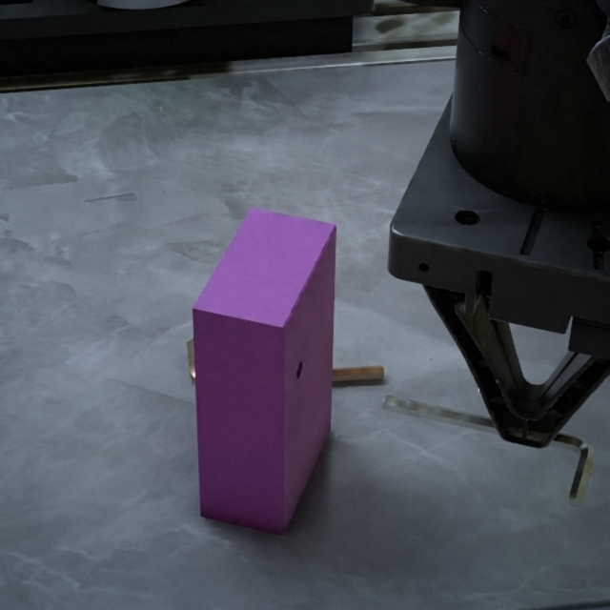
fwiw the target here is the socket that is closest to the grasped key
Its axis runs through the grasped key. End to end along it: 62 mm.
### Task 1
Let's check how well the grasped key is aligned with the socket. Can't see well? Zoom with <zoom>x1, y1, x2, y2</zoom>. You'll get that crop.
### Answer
<zoom>220, 250, 470, 500</zoom>
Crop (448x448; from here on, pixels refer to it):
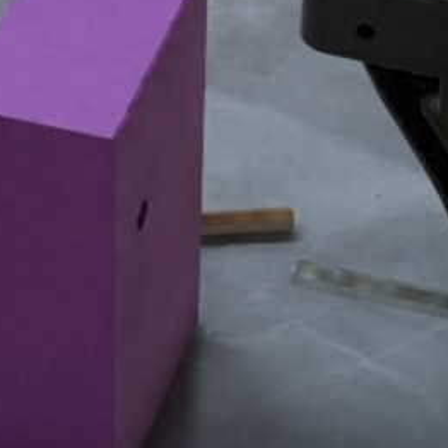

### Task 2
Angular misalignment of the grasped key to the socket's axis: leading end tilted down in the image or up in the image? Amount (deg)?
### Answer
0 deg

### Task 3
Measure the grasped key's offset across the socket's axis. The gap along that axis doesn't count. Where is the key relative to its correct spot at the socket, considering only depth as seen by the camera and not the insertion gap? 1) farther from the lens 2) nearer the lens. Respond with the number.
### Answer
2

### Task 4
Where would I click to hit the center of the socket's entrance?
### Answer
[142, 216]

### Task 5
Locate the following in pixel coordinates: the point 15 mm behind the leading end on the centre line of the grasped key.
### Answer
[384, 292]

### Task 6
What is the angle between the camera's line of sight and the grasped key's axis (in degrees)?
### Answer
79

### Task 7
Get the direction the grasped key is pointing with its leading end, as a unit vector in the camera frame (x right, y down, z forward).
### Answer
[-0.95, -0.20, 0.24]

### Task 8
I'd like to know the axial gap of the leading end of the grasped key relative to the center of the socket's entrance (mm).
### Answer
28.0

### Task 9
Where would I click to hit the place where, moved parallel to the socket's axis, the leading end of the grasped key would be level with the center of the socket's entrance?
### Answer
[127, 235]
